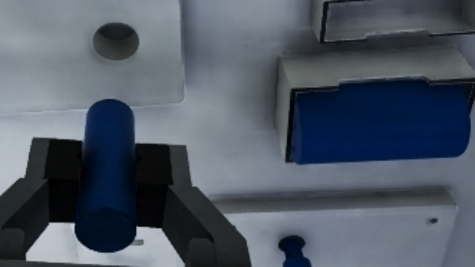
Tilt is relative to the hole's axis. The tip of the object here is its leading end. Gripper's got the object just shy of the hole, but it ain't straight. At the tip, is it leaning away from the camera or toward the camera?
Away

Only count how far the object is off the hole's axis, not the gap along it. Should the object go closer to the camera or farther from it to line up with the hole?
Closer

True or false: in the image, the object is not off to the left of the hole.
False

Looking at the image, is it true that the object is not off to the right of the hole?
Yes

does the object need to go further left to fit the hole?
no
